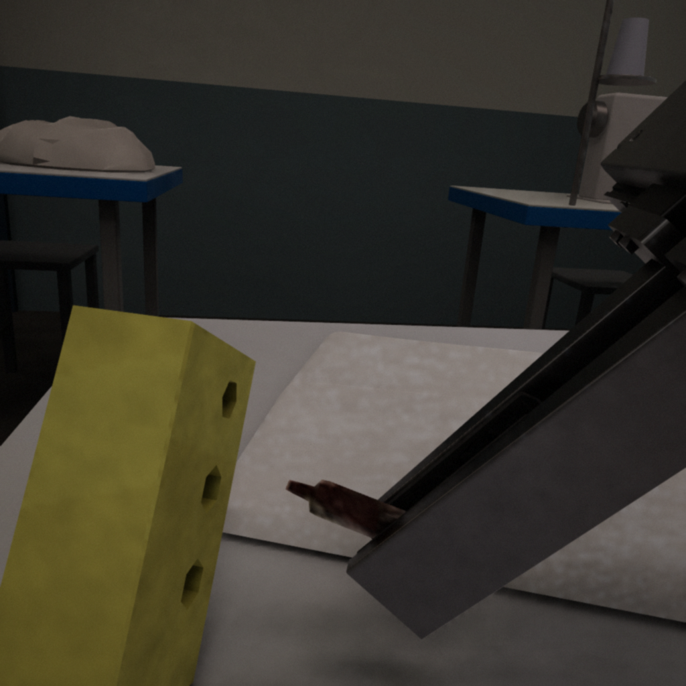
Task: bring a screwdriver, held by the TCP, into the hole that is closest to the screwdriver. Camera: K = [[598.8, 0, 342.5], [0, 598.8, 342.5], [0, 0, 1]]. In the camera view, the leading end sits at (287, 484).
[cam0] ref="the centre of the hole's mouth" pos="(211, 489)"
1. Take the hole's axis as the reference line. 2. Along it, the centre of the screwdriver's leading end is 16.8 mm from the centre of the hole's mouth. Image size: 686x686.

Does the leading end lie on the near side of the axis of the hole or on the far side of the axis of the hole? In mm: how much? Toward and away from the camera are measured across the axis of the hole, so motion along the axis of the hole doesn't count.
Far side, 2.5 mm

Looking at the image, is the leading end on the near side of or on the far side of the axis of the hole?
Far side

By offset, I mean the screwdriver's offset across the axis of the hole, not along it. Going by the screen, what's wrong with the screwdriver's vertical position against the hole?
It's high

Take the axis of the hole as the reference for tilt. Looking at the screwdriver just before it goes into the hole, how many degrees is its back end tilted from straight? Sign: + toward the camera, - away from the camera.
-10.0°

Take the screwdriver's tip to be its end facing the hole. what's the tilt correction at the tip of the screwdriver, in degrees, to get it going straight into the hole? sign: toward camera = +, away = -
-10.0°
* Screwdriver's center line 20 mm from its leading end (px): (368, 516)
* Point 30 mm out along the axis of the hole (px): (338, 512)
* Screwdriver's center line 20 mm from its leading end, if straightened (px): (372, 499)
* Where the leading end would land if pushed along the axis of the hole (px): (219, 472)
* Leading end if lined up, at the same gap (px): (281, 502)
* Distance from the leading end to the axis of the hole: 4.7 mm
